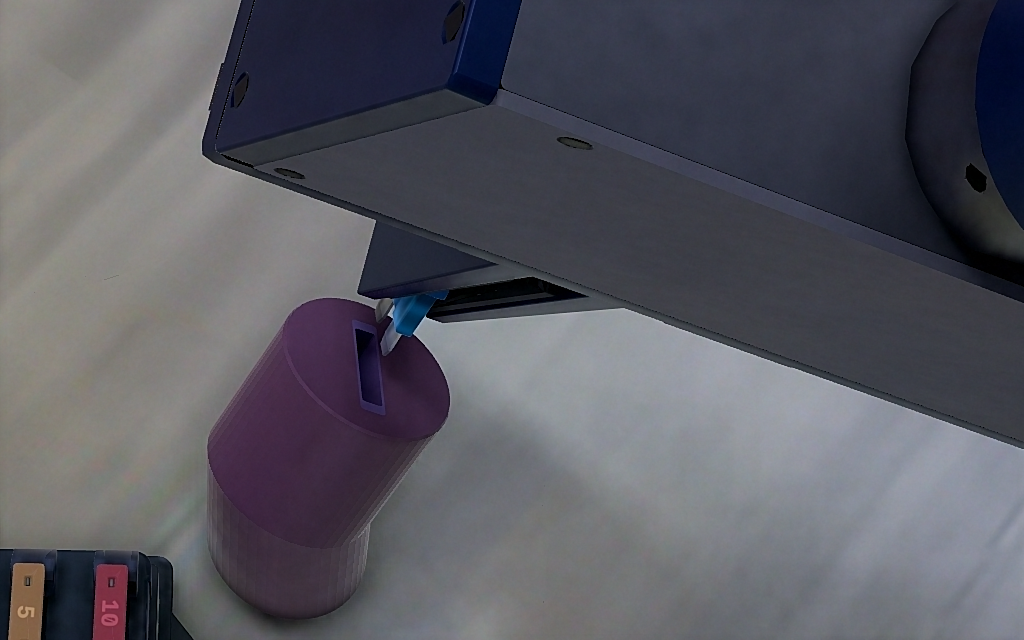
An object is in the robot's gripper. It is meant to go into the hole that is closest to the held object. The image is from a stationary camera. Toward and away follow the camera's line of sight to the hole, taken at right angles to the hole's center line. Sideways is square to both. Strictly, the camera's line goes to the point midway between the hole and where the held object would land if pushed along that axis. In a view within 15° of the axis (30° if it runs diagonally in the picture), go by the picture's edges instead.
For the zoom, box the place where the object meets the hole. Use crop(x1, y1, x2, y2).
crop(310, 260, 500, 450)
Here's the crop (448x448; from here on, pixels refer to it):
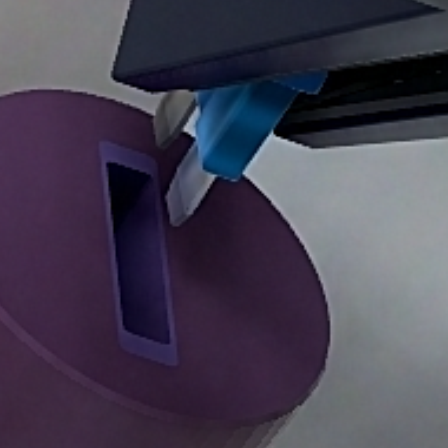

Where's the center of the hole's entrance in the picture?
(138, 252)

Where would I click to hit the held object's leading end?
(164, 172)

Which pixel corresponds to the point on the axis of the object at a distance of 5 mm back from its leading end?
(195, 124)

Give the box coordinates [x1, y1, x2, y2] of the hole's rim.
[106, 159, 171, 346]

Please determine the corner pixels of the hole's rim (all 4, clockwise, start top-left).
(106, 159), (152, 175), (171, 346), (123, 330)

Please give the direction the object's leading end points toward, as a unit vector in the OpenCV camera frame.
[-0.48, 0.73, 0.49]

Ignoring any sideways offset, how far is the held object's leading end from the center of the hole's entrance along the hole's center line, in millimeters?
4 mm

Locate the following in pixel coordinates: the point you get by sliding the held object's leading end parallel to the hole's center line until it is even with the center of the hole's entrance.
(137, 211)

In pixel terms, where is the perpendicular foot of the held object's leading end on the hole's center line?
(165, 213)

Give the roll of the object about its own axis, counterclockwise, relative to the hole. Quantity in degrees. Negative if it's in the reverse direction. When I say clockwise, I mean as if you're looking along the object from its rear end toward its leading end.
-1

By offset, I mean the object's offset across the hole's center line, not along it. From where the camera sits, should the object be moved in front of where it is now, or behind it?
in front

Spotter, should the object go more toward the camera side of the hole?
Yes

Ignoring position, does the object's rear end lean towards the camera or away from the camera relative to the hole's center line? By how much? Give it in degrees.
Away, 5 deg

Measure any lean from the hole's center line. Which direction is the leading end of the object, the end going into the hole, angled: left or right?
right

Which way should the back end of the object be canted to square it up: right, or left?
It should be canted right.
